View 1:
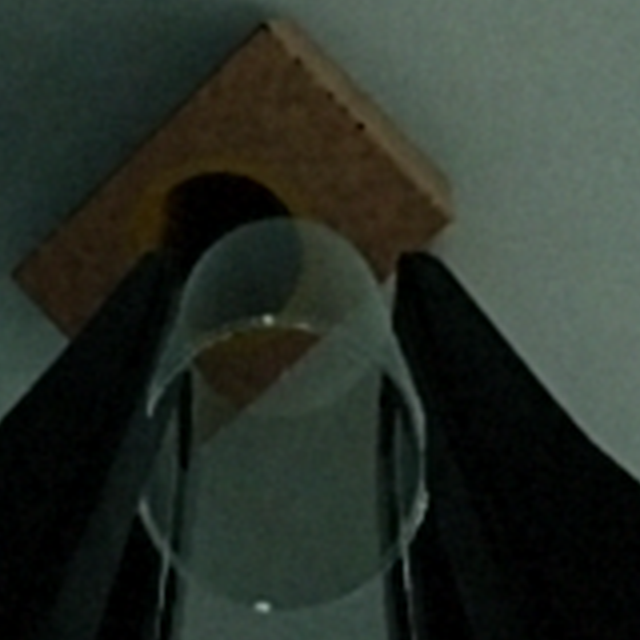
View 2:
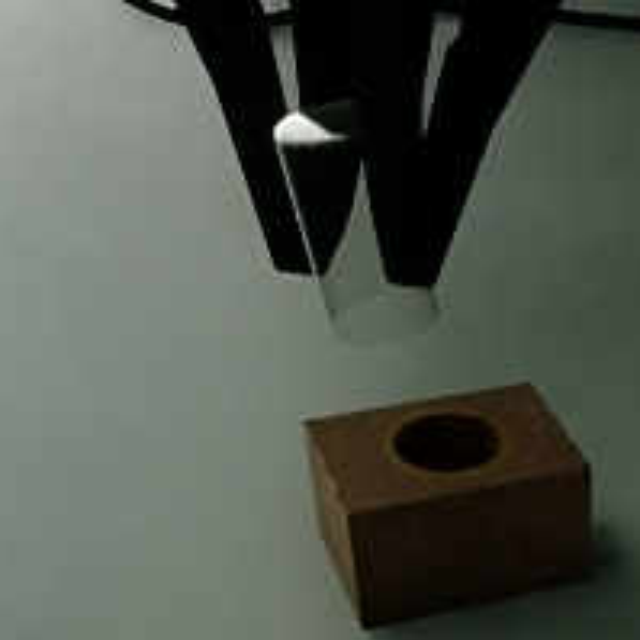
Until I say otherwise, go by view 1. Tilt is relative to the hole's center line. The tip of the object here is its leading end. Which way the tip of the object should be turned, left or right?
It should be turned to the right.

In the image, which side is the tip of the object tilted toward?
Left

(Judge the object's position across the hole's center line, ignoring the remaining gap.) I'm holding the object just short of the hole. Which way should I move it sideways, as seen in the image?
Left.

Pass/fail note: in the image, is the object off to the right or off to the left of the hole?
Off to the right

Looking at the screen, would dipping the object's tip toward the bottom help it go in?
No

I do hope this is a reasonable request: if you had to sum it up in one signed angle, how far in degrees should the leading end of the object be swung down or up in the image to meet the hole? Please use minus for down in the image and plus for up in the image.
+3.1°

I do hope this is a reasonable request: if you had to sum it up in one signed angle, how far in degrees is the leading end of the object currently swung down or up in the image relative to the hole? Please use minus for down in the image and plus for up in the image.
-3.1°
